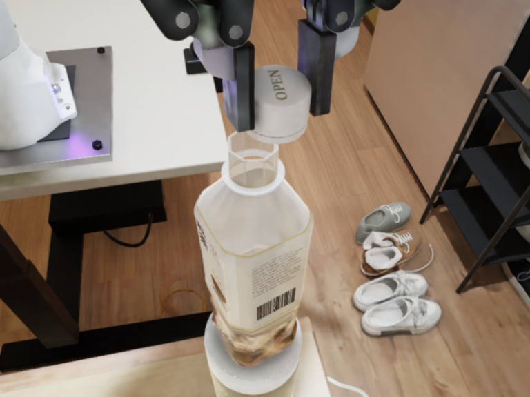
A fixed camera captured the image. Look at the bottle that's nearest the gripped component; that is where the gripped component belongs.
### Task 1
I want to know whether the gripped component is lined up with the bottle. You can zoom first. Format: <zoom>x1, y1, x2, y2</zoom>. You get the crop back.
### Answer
<zoom>190, 30, 370, 210</zoom>
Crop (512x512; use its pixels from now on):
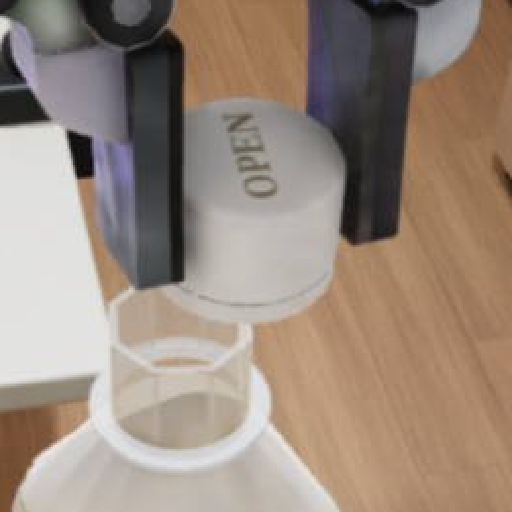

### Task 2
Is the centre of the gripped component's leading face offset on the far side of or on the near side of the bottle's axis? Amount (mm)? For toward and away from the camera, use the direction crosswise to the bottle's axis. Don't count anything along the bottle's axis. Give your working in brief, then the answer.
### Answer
Leading end at (239, 256), bottle at (180, 321)
Gap along the axis ≈ 11.5 mm
Pushed straight on, it lands at (237, 308)
Its miss has a component of 13.3 px to the far side
Scale that way ≈ 4.05 px/mm
Offset = 13.3 / 4.05 = 3.3 mm
=> 3.3 mm to the far side

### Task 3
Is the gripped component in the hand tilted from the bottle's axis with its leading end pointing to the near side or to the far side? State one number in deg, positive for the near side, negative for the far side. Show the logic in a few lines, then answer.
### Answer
If it were straight, the gripped component would be seen about 50° from end-on
It's seen about 47° from end-on
Its tail end leans 50 - 47 = 3° to the near side, so its leading end points to the far side
=> -3

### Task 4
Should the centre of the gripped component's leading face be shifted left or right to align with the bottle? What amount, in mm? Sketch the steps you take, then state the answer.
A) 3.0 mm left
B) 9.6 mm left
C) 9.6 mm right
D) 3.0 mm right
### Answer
Leading end at (239, 256), bottle at (180, 321)
Gap along the axis ≈ 11.5 mm
Pushed straight on, it lands at (237, 308)
Its miss has a component of 56.6 px right
Scale that way ≈ 5.89 px/mm
Offset = 56.6 / 5.89 = 9.6 mm
=> B

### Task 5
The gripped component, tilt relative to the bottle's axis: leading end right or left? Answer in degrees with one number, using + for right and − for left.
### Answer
-3

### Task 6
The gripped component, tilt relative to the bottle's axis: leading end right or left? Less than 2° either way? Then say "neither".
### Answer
Left
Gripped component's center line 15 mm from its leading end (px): (246, 184)
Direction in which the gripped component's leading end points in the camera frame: [-0.06, 0.60, 0.79]
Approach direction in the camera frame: [-0.02, 0.64, 0.77]
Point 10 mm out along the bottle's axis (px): (180, 276)
